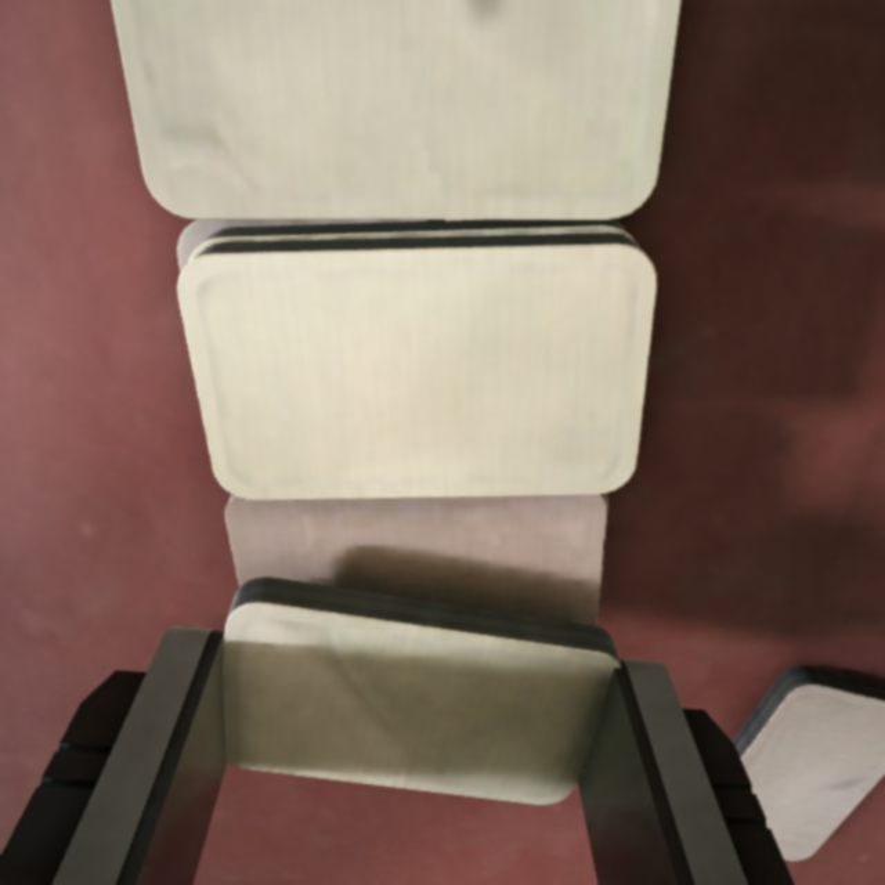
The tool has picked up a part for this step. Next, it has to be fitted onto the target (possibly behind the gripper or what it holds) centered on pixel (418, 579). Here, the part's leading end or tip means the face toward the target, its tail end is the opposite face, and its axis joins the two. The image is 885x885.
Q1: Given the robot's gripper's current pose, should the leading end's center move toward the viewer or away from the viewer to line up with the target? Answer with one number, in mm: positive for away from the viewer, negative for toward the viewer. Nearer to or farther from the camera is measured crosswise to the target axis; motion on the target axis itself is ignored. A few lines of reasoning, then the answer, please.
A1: Leading end at [414, 684], target at [418, 579]
Gap along the axis ≈ 7.2 mm
Pushed straight on, it lands at [416, 644]
Its miss has a component of 65.0 px away from the viewer
Scale that way ≈ 5.69 px/mm
Offset = 65.0 / 5.69 = 11.4 mm
Final answer: -11.4
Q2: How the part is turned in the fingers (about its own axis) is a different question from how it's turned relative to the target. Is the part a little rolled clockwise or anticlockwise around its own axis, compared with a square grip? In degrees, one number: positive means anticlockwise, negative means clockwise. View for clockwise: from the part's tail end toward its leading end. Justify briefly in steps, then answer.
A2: Across its leading end, its midline runs from [228, 658] to [590, 708]
Square in the fingers, that would run from [228, 671] to [594, 696]
So it's rolled about 6° clockwise
Final answer: -6
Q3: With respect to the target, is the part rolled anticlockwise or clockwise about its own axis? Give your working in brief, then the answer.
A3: Across its leading end, its midline runs from [228, 658] to [590, 708]
Matched to the target, that would run from [231, 690] to [597, 678]
So it's rolled about 14° clockwise
Final answer: clockwise
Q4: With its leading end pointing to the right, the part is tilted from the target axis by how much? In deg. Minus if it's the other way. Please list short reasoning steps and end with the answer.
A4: Leading end at [414, 684]
10 mm back along its center line: [412, 749]
If it were straight, that would be at [410, 748]
The difference has a component of 2.2 px to the right
At about 8.45 px/mm, that's 2.2 / 8.45 = 0.3 mm
Its tail end leans asin(0.3 / 10) = 2° that way, so its leading end points to the left
Final answer: -2
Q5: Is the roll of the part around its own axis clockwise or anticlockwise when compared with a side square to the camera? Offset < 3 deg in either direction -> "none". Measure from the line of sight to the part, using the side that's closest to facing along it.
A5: clockwise
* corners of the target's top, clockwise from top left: [216, 489], [612, 481], [596, 658], [252, 663]
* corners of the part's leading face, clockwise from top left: [237, 570], [624, 629], [560, 778], [221, 735]
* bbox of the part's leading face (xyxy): [221, 570, 624, 778]
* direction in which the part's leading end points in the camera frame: [-0.01, -0.49, 0.87]
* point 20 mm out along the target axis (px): [411, 698]
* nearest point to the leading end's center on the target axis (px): [416, 617]
